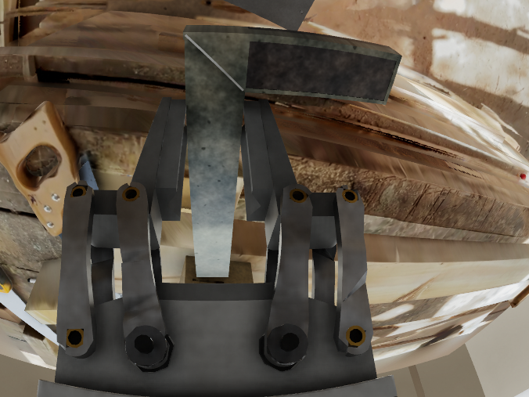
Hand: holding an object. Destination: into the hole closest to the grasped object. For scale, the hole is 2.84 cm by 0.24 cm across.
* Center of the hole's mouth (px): (208, 281)
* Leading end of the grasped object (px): (212, 276)
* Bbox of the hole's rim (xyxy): [192, 278, 224, 283]
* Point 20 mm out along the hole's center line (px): (213, 268)
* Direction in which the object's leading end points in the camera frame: [-0.06, 0.72, 0.69]
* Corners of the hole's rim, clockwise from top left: (192, 278), (223, 281), (224, 283), (192, 280)
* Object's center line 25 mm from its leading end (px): (212, 261)
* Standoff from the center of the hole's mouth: 8.5 mm
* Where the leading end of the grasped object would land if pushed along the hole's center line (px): (210, 281)
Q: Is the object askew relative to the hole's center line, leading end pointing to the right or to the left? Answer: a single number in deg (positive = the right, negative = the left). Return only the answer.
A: 10
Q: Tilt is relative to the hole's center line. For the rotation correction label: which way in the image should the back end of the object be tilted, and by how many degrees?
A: Right, 10°
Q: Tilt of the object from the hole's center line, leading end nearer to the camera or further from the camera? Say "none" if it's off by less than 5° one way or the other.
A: Further
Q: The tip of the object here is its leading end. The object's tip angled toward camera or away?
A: away
